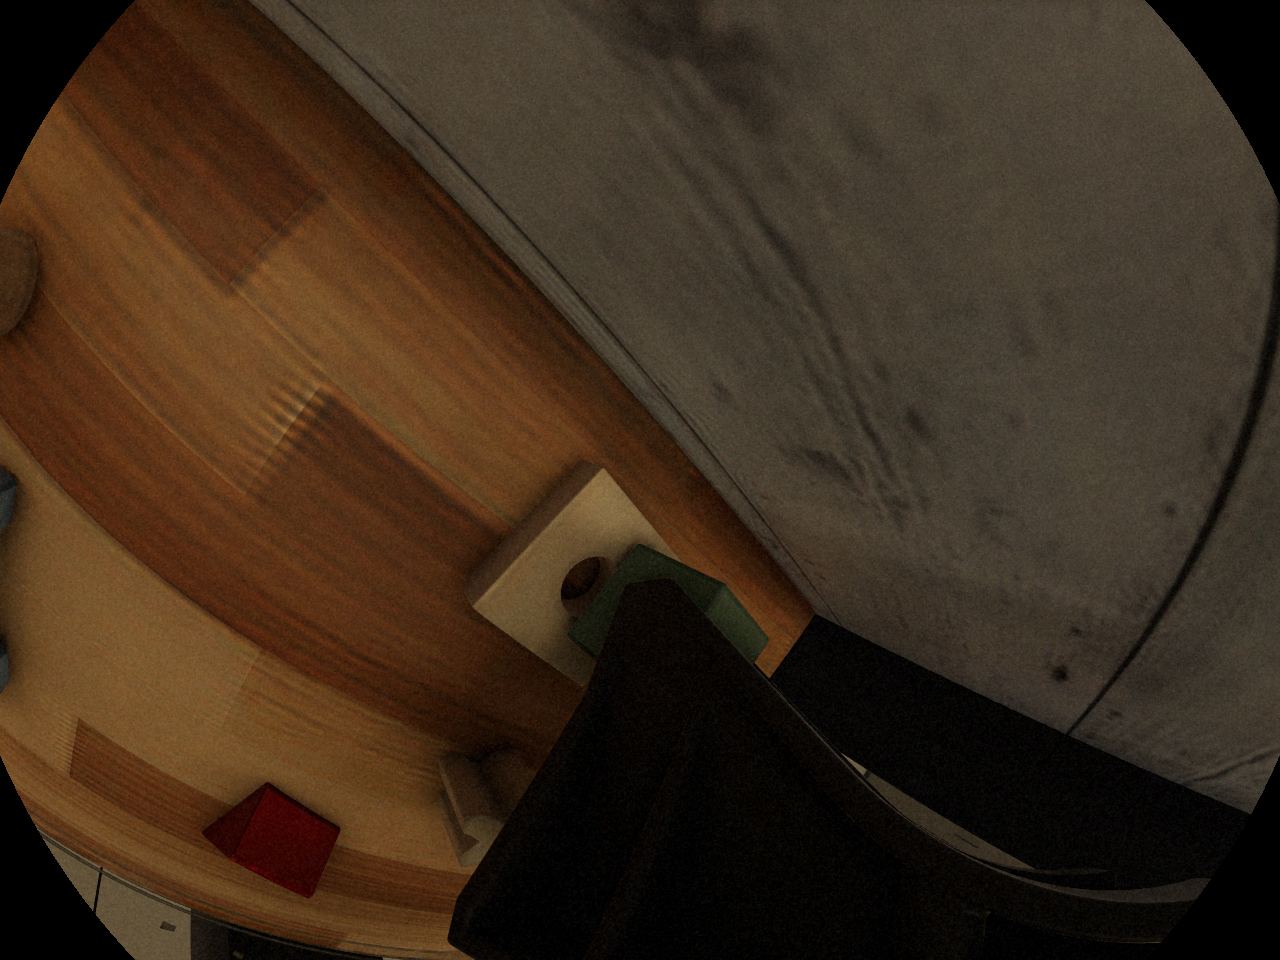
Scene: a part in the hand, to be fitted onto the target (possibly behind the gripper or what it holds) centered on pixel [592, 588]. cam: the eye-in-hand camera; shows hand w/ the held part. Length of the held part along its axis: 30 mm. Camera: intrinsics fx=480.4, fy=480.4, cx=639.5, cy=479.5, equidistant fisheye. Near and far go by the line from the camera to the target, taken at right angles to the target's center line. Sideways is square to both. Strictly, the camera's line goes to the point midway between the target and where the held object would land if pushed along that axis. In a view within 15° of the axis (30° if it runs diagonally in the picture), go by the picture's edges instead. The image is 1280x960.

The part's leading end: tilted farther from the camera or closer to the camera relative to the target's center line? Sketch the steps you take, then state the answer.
Leading end at x=632, y=614
10 mm back along its center line: x=657, y=631
If it were straight, that would be at x=654, y=632
The difference has a component of 1.7 px farther from the camera
At about 2.81 px/mm, that's 1.7 / 2.81 = 0.6 mm
Its back end leans asin(0.6 / 10) = 3° that way, so its leading end points closer to the camera
So: Closer
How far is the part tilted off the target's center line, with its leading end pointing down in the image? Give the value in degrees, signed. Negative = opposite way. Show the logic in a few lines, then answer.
Leading end at x=632, y=614
10 mm back along its center line: x=657, y=631
If it were straight, that would be at x=654, y=632
The difference has a component of 2.8 px up in the image
At about 4.07 px/mm, that's 2.8 / 4.07 = 0.7 mm
Its back end leans asin(0.7 / 10) = 4° that way, so its leading end points down in the image
So: 4
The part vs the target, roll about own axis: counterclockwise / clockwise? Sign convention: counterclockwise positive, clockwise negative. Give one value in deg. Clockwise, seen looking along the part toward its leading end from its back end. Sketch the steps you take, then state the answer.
Across its leading end, its midline runs from x=598, y=658 to x=666, y=570
Matched to the target, that would run from x=597, y=658 to x=666, y=571
So it's rolled about 2° counterclockwise
So: 2
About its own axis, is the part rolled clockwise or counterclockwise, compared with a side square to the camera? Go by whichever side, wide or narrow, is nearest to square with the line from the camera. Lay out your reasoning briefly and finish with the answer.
Across its leading end, its midline runs from x=598, y=658 to x=666, y=570
Square to the camera, that would run from x=600, y=660 to x=663, y=568
So it's rolled about 5° clockwise
So: Clockwise
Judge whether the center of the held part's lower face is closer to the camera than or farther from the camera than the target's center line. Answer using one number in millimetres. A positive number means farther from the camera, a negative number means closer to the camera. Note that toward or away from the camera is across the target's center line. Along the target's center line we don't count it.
13.5
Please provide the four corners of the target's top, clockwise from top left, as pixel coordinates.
x=603, y=466, x=690, y=569, x=585, y=688, x=471, y=608
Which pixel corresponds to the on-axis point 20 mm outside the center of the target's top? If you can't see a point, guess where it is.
x=636, y=625
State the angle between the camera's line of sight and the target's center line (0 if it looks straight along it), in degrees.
37°
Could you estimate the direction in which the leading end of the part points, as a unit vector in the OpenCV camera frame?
[-0.61, -0.20, 0.76]
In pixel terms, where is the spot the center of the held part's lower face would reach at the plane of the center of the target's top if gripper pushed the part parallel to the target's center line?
x=627, y=610
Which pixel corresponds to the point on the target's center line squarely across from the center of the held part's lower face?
x=597, y=592
